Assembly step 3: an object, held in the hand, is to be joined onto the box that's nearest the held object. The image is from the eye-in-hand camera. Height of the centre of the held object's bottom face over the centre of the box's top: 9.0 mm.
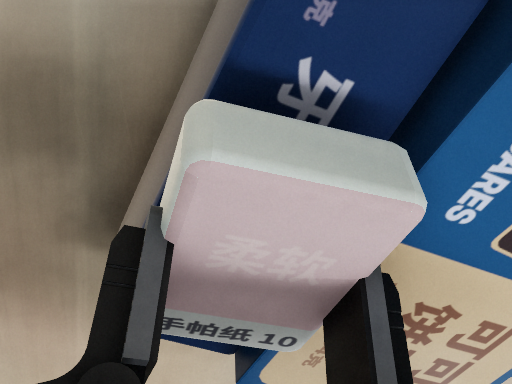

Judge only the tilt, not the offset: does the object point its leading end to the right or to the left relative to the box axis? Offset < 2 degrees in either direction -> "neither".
neither

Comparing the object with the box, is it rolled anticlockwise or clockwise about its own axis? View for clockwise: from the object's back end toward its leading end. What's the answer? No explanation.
Anticlockwise

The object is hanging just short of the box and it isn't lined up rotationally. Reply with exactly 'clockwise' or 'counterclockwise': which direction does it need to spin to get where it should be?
clockwise

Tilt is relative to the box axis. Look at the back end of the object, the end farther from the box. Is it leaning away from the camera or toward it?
Away

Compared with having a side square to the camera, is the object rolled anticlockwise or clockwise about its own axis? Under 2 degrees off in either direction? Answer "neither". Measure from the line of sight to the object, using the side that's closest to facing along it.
Clockwise
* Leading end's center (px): (255,214)
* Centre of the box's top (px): (252,194)
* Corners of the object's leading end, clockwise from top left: (197,84), (407,143), (290,295), (140,268)
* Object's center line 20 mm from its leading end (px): (255,274)
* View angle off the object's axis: 50 degrees
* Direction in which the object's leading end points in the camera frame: [-0.01, -0.73, 0.68]
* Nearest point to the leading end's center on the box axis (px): (253,214)
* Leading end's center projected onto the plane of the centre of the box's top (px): (254,194)
